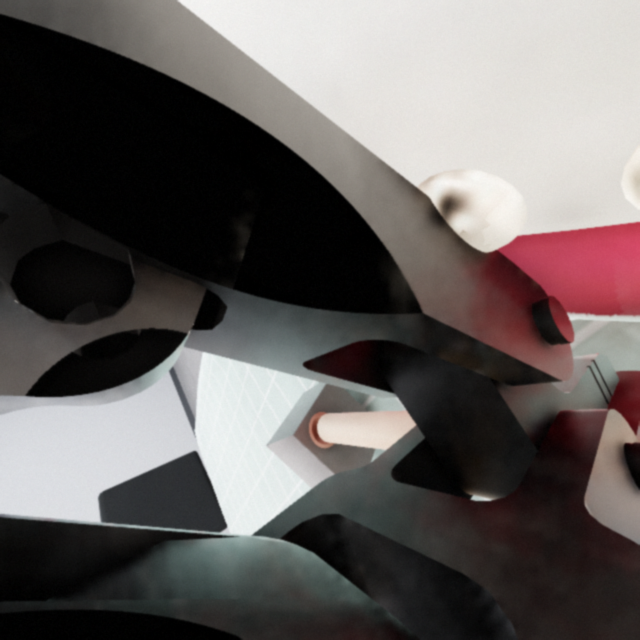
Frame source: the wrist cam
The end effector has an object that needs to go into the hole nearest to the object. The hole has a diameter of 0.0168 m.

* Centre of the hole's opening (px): x=323, y=429
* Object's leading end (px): x=326, y=427
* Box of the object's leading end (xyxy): [315, 414, 336, 440]
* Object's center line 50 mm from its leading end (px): x=386, y=429
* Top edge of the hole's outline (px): x=319, y=415
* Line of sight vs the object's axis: 32 deg
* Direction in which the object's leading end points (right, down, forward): [-0.51, 0.31, 0.80]
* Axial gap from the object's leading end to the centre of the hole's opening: 0.7 cm
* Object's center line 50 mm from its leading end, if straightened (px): x=384, y=405
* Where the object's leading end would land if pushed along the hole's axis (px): x=319, y=429

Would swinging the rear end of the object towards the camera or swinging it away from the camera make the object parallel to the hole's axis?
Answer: Away

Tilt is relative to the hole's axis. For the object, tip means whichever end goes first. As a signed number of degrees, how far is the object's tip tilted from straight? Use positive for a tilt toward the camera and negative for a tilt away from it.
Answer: -4°

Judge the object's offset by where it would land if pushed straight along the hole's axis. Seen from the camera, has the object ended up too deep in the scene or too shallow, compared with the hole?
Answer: Too shallow

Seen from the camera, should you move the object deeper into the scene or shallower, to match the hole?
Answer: Deeper

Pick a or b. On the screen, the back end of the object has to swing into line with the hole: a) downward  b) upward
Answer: b

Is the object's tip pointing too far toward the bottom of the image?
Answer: No
